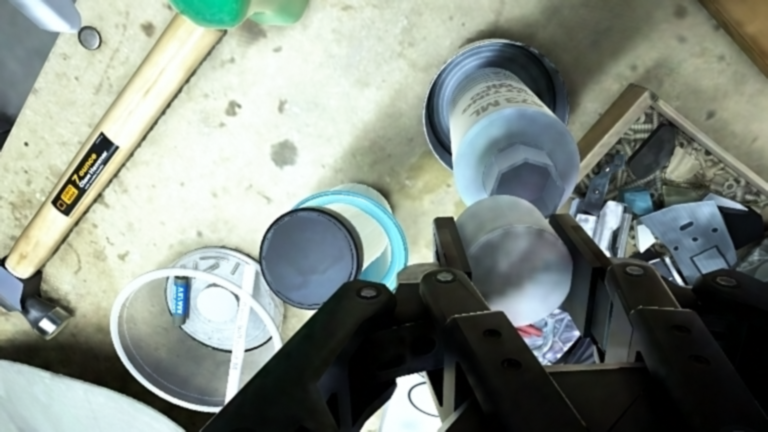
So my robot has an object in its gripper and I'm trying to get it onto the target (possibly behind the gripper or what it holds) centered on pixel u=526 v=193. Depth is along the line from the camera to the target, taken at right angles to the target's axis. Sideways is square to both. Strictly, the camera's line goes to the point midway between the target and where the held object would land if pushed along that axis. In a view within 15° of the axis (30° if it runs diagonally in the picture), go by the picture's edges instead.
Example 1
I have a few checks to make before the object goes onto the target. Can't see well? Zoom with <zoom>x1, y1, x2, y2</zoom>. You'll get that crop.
<zoom>350, 110, 580, 340</zoom>
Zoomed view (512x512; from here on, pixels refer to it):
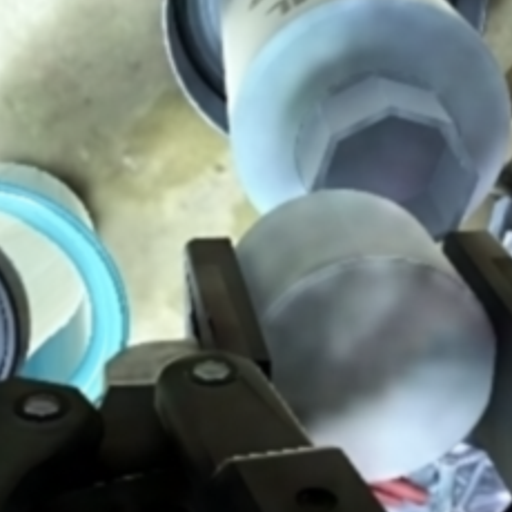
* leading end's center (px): (330, 293)
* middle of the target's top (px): (393, 185)
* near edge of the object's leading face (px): (296, 196)
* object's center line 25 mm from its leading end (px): (370, 374)
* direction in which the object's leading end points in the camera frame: [0.00, -0.37, 0.93]
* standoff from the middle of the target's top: 26.7 mm
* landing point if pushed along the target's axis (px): (314, 225)
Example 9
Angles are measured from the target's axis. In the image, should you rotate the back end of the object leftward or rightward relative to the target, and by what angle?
Leftward, 5°
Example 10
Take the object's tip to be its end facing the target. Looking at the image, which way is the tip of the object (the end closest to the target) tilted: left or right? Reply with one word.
left
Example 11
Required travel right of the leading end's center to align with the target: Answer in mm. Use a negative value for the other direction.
14.1
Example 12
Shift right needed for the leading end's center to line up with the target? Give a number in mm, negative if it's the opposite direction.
14.1
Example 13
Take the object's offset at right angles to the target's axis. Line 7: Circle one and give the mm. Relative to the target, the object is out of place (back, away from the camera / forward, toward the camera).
Back, away from the camera, 2.4 mm
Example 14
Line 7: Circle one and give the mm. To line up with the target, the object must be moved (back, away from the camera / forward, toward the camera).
Forward, toward the camera, 2.4 mm
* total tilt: 6°
